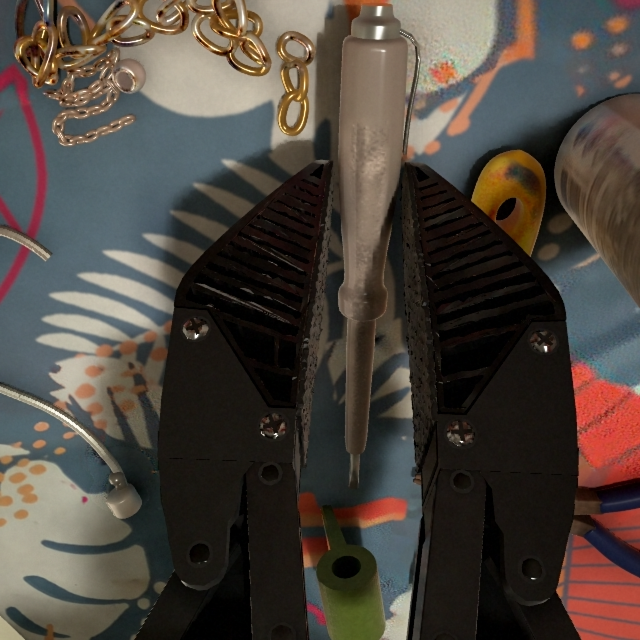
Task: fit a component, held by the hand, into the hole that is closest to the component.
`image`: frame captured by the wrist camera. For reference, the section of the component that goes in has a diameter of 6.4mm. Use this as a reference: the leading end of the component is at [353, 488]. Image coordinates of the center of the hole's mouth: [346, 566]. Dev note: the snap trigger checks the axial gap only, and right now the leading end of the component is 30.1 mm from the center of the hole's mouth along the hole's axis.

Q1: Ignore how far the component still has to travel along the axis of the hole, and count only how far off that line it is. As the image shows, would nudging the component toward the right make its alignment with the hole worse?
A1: Yes
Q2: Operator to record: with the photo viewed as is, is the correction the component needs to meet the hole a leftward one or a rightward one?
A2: Leftward
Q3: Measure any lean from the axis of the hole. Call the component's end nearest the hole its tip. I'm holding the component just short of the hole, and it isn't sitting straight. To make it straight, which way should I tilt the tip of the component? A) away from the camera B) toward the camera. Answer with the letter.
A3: B
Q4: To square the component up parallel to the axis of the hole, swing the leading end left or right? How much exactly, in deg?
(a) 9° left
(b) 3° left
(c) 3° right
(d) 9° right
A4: d
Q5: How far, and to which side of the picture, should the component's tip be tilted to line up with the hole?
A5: 9° to the right
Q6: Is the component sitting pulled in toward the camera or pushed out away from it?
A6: Pushed out away from the camera, 0.8 mm.
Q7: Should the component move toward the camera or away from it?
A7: toward
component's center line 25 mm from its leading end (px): [356, 420]
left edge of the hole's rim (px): [331, 569]
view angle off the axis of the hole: 44°
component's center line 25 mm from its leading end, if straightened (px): [342, 419]
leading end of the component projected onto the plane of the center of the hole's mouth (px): [365, 561]
